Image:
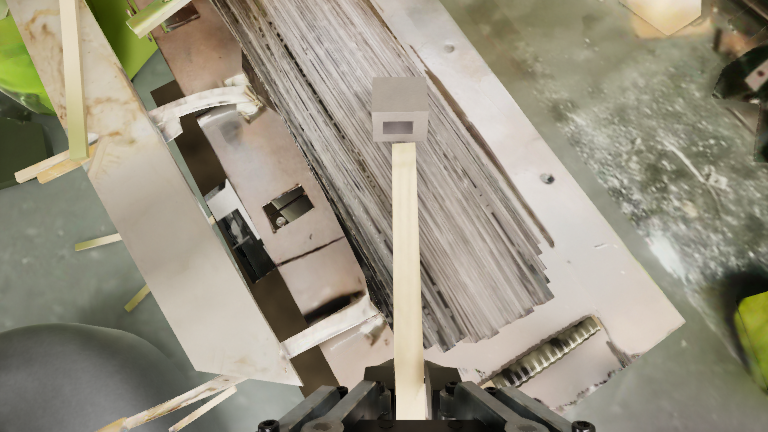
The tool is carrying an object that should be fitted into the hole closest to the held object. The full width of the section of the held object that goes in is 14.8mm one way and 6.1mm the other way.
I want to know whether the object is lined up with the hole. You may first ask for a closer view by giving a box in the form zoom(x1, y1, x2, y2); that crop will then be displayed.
zoom(330, 80, 480, 230)
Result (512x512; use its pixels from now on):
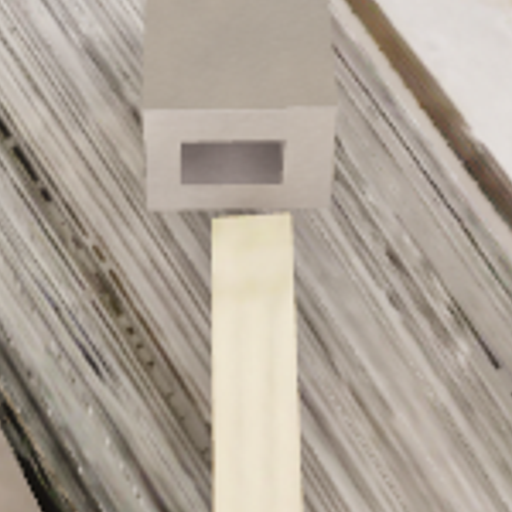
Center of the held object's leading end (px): (251, 224)
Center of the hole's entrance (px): (231, 163)
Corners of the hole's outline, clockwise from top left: (178, 141), (285, 140), (283, 184), (179, 185)
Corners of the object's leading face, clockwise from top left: (209, 218), (290, 212), (293, 230), (214, 237)
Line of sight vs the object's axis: 56°
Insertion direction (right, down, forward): [0.00, -0.79, 0.61]
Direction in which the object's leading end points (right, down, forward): [0.00, -0.90, 0.43]
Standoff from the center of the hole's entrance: 3 mm
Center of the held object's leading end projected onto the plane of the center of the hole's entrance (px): (251, 213)
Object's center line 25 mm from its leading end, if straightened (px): (255, 325)
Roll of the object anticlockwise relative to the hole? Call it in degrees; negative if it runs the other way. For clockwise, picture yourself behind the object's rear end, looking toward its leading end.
7
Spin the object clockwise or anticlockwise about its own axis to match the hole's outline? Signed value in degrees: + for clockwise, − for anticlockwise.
7
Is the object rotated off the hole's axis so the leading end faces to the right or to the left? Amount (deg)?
1° right
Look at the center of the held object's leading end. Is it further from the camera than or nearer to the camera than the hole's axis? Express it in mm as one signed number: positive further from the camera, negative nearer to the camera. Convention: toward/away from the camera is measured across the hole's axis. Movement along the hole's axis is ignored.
12
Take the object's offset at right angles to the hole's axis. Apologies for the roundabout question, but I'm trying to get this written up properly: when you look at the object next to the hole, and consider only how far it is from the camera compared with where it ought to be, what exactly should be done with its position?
Move it closer to the camera
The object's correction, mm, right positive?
-3 mm
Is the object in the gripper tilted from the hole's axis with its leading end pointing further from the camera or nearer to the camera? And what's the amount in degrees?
12° nearer
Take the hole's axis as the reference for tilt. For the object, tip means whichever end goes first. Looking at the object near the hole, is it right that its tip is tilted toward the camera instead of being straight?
Yes
